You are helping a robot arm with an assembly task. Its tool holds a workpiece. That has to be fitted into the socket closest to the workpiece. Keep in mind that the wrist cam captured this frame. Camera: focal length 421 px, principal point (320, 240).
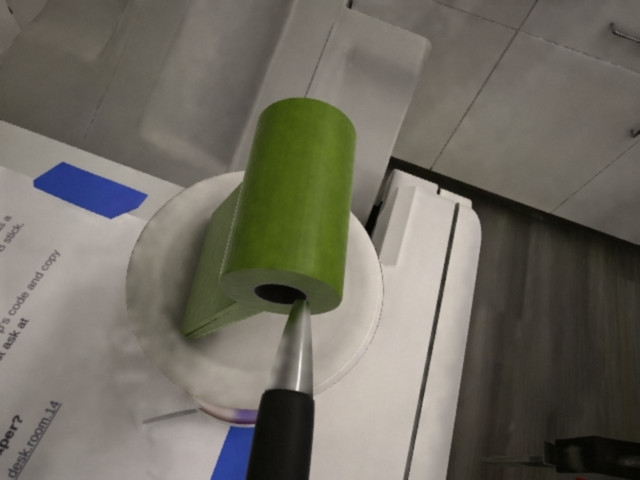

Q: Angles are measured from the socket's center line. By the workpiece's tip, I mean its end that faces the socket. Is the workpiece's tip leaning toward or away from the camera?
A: It's leaning away from the camera.
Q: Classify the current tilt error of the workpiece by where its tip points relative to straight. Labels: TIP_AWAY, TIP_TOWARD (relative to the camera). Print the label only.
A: TIP_AWAY
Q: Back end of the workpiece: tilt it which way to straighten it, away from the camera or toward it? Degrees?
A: Away from the camera, 4°
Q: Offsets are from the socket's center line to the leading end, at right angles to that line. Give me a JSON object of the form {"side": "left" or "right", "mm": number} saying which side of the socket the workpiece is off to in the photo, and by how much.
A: {"side": "right", "mm": 5}
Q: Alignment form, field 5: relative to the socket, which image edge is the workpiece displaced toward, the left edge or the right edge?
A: Right edge
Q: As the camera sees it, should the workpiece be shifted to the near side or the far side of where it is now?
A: the far side
